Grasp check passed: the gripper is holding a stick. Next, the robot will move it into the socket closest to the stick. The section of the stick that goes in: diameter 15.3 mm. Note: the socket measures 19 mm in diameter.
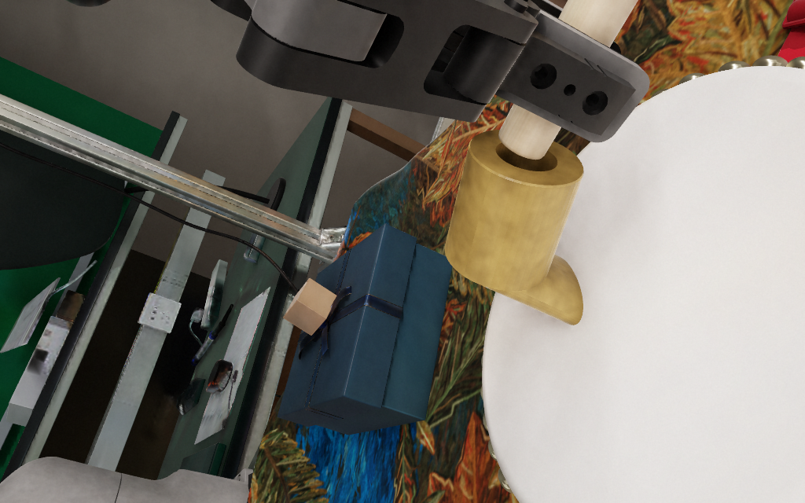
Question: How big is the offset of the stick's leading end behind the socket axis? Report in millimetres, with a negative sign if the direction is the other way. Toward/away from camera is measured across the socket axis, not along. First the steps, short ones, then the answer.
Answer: Leading end at (519, 147), socket at (526, 155)
Gap along the axis ≈ 3.5 mm
Pushed straight in, it lands at (516, 157)
Its miss has a component of 4.4 px toward the viewer
Scale that way ≈ 1.42 px/mm
Offset = 4.4 / 1.42 = 3.1 mm
Final answer: -3.1
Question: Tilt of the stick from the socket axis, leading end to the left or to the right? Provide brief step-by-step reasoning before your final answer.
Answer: Leading end at (519, 147)
30 mm back along its center line: (572, 53)
If it were straight, that would be at (548, 46)
The difference has a component of 24.9 px to the right
At about 3.77 px/mm, that's 24.9 / 3.77 = 6.6 mm
Its rear end leans asin(6.6 / 30) = 13° that way, so its leading end points to the left
Final answer: Left
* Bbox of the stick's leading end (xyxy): [496, 133, 542, 161]
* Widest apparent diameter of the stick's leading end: 51 px
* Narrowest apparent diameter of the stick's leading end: 18 px
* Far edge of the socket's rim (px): (530, 143)
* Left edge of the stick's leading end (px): (496, 135)
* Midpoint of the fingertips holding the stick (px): (590, 82)
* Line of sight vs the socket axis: 65 degrees
